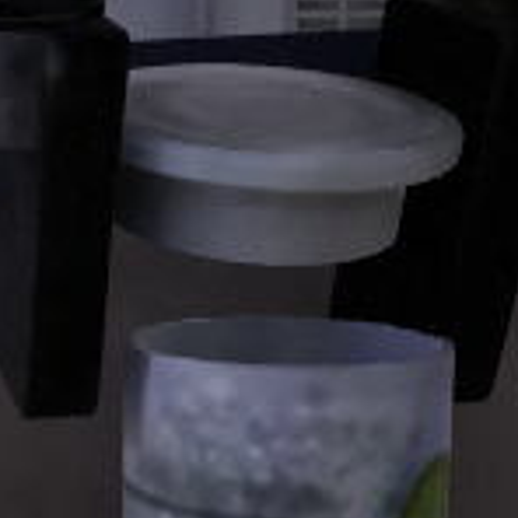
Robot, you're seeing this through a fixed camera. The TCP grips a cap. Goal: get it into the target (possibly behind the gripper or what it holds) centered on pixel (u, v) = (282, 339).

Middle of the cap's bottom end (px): (246, 213)
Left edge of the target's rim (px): (132, 336)
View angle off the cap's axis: 72°
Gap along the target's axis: 11.8 mm
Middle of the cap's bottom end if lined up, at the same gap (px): (284, 215)
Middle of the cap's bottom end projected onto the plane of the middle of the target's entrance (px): (244, 333)
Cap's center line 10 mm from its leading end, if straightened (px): (248, 109)
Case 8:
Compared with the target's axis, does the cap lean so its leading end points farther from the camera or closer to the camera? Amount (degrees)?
Farther, 14°
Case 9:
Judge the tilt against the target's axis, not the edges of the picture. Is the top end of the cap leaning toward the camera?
Yes
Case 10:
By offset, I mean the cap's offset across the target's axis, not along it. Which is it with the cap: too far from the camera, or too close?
Too far from the camera, 3.3 mm.
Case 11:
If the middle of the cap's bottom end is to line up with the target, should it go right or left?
Right
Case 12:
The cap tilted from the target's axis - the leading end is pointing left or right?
Left
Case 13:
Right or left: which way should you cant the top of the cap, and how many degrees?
Left, 7 degrees
